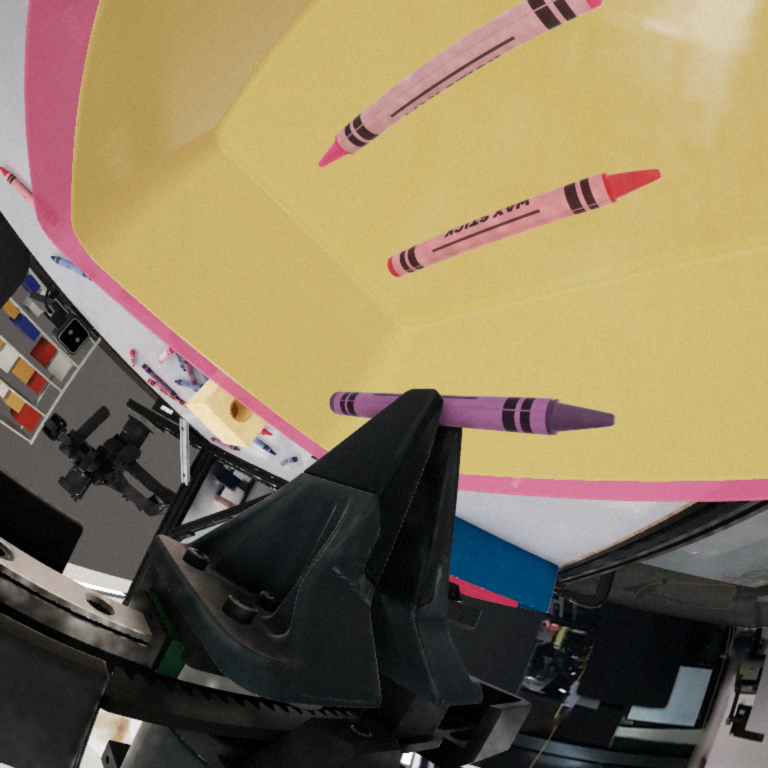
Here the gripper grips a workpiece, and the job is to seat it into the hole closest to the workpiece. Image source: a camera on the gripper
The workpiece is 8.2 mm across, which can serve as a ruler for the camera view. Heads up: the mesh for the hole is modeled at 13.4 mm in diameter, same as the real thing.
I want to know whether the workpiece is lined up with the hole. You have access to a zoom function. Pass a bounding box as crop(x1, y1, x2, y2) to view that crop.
crop(150, 300, 400, 550)
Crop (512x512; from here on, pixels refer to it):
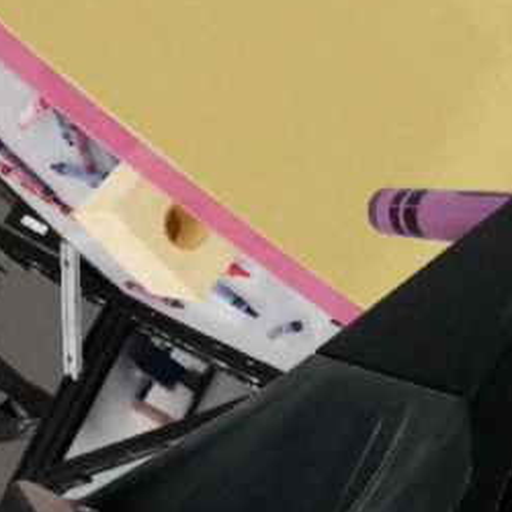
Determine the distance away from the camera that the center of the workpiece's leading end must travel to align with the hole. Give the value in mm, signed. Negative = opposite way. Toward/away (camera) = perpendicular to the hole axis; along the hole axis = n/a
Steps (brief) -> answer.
Leading end at (385, 210), hole at (188, 224)
Gap along the axis ≈ 84.4 mm
Pushed straight in, it lands at (195, 222)
Its miss has a component of 7.5 px away from the camera
Scale that way ≈ 3.52 px/mm
Offset = 7.5 / 3.52 = 2.1 mm
=> -2.1
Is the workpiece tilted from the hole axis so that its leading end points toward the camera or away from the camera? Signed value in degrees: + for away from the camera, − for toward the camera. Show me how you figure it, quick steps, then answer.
Leading end at (385, 210)
20 mm back along its center line: (462, 216)
If it were straight, that would be at (461, 205)
The difference has a component of 0.4 px away from the camera
At about 4.89 px/mm, that's 0.4 / 4.89 = 0.1 mm
Its tail end leans asin(0.1 / 20) = 0° that way
=> 0
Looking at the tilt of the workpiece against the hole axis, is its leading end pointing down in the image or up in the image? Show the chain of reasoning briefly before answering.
Leading end at (385, 210)
20 mm back along its center line: (462, 216)
If it were straight, that would be at (461, 205)
The difference has a component of 10.6 px down in the image
At about 6.51 px/mm, that's 10.6 / 6.51 = 1.6 mm
Its tail end leans asin(1.6 / 20) = 5° that way, so its leading end points up in the image
=> Up
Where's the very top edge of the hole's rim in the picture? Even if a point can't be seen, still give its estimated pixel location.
(186, 197)
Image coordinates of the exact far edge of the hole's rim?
(211, 222)
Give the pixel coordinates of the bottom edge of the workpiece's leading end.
(385, 234)
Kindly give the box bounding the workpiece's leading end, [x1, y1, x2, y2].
[366, 187, 403, 233]
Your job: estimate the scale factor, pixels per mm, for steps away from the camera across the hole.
3.5
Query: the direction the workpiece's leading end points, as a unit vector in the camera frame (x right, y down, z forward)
[-0.68, -0.01, 0.73]
